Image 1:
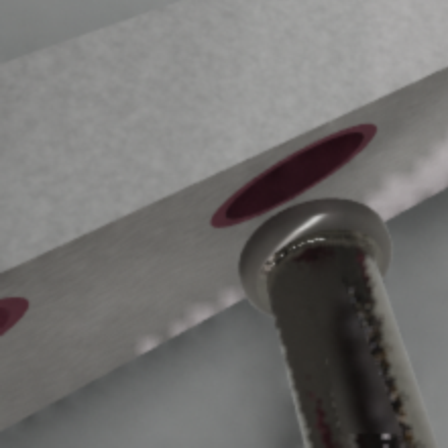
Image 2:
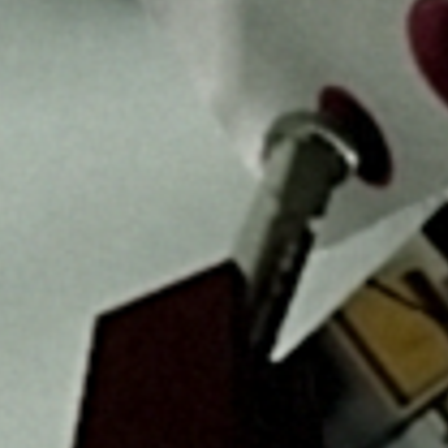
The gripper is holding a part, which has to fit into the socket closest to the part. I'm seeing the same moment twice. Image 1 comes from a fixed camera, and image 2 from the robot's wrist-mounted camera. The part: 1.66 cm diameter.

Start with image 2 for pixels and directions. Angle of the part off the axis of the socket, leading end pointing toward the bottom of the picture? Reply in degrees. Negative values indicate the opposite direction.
-25
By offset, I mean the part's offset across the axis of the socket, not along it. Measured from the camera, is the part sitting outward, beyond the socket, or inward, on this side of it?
Inward
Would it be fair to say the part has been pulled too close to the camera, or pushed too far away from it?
pulled
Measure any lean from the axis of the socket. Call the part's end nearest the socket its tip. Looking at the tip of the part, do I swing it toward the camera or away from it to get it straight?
Toward
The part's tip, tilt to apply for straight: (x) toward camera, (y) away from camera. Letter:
x
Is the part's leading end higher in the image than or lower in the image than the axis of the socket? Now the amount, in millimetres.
higher, 3 mm
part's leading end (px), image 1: [314, 249]
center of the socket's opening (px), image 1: [296, 175]
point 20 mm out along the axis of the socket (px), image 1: [390, 326]
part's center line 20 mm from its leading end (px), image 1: [355, 390]
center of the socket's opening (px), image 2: [354, 137]
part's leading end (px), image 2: [313, 144]
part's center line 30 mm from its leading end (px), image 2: [259, 277]
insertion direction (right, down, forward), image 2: [0.81, -0.49, 0.34]
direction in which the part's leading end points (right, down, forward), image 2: [0.32, -0.68, 0.67]
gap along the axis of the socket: 8 mm
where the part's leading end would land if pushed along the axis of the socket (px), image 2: [349, 122]
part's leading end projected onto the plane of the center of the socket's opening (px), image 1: [277, 190]
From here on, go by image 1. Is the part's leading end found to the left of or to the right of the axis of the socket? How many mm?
left, 3 mm
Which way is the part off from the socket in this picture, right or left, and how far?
Left, 3 mm
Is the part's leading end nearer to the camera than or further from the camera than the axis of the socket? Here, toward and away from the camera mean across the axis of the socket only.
further
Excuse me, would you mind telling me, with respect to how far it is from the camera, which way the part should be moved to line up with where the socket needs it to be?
Nearer the camera
